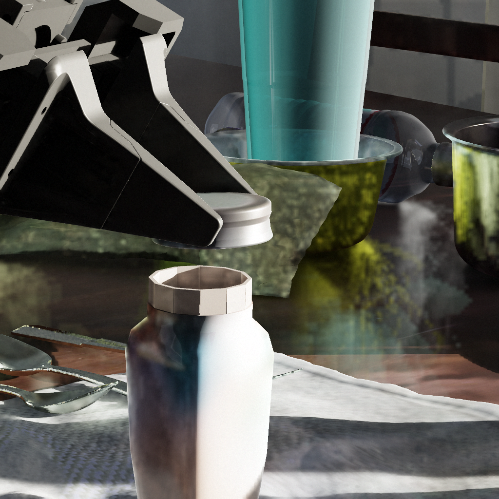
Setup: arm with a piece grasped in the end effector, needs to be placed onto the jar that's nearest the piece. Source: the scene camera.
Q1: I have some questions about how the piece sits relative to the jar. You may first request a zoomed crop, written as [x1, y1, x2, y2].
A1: [110, 120, 320, 330]
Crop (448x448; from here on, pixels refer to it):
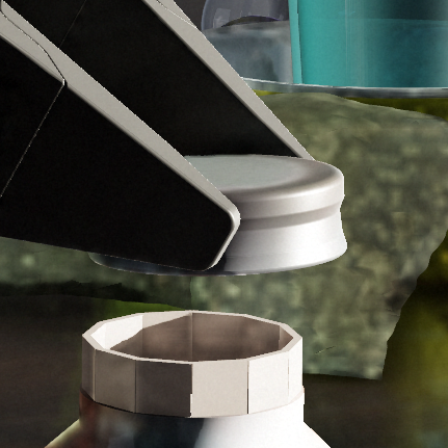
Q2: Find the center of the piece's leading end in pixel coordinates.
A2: [217, 252]
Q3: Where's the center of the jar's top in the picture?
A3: [192, 336]
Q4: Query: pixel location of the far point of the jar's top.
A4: [193, 310]
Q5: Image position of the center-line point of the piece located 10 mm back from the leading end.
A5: [216, 191]
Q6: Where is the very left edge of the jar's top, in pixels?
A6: [82, 334]
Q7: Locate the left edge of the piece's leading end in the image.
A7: [88, 255]
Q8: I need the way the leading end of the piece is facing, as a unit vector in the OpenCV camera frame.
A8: [0.02, 0.98, 0.19]
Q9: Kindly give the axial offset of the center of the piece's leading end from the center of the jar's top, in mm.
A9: 15 mm
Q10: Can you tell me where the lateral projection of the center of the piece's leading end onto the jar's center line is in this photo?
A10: [193, 248]
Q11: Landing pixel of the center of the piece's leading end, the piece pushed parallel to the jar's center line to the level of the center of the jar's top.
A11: [216, 340]
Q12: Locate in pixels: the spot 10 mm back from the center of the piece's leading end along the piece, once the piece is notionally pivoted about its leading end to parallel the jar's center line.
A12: [218, 192]
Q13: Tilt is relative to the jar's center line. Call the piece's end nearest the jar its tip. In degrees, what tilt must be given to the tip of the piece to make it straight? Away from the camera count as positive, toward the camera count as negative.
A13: +2°
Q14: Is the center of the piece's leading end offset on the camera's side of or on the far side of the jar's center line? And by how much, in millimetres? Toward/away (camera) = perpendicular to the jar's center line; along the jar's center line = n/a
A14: Camera's side, 2 mm
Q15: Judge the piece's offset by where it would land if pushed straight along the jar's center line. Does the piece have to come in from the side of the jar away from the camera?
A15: No
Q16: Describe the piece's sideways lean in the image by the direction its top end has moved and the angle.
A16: Left, 2°
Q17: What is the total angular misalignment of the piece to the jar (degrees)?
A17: 3°
